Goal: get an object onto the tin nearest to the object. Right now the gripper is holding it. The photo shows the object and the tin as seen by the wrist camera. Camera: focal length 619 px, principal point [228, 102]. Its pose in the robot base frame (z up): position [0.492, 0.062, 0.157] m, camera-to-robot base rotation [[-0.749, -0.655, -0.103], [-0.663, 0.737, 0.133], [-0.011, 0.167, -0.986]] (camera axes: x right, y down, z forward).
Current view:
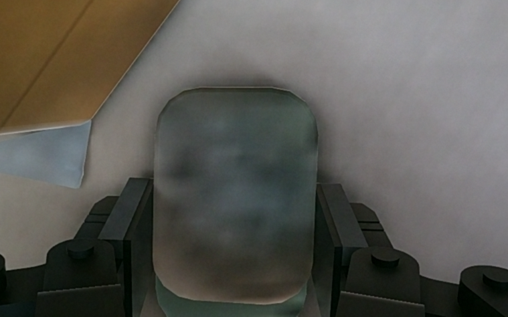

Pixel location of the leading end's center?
[234, 193]
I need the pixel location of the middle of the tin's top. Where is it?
[232, 236]
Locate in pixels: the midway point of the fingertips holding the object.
[233, 225]
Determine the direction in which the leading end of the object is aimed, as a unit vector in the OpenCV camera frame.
[0.02, -0.11, 0.99]
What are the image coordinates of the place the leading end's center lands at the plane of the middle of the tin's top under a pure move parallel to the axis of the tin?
[234, 188]
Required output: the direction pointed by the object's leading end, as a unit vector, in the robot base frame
[-0.05, 0.04, -1.00]
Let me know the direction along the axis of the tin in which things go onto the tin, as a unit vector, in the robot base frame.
[0.00, 0.00, -1.00]
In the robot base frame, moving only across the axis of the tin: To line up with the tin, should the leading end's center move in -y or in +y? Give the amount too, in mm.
+y, 9.9 mm
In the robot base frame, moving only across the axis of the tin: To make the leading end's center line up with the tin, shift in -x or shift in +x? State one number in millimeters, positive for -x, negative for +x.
8.1
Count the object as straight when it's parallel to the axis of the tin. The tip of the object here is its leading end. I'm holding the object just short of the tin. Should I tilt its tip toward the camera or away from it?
Toward the camera.
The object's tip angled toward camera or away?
away
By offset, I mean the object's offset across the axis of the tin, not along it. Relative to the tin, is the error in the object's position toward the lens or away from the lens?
Toward the lens
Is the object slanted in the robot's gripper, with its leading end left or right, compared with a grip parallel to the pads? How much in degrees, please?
right, 0.1°
